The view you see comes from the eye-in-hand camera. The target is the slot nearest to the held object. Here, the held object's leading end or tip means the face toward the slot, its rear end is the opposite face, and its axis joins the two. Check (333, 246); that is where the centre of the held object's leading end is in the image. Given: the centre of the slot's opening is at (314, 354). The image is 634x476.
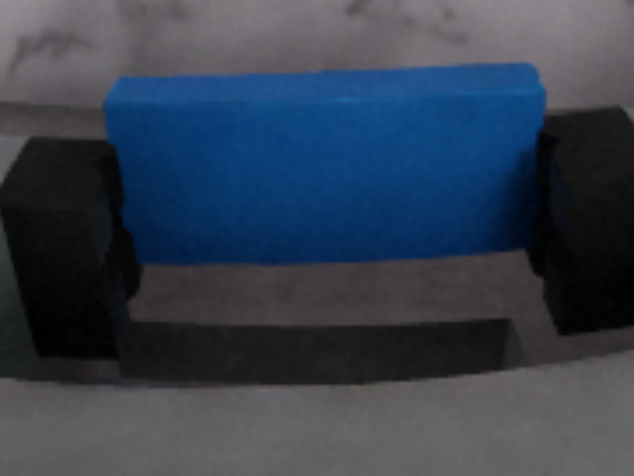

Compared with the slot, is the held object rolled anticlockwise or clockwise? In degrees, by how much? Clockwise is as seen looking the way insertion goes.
clockwise, 2 degrees
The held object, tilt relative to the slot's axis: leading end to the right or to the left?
right
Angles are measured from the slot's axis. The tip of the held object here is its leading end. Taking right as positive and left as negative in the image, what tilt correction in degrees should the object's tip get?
-4°
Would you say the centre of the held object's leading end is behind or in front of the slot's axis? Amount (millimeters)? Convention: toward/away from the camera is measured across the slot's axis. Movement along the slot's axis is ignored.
behind, 4 mm
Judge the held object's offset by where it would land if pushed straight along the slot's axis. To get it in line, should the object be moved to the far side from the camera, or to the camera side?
To the camera side, 4 mm.
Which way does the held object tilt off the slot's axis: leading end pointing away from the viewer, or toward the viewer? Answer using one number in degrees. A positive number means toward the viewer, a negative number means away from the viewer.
-1
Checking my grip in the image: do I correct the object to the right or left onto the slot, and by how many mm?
Left, 2 mm
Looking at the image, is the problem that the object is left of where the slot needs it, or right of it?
It's right of it.
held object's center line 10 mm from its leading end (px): (327, 169)
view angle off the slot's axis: 48 degrees
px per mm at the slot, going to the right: 9.1
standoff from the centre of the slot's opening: 13 mm
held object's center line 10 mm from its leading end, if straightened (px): (334, 167)
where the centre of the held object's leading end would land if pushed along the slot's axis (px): (331, 334)
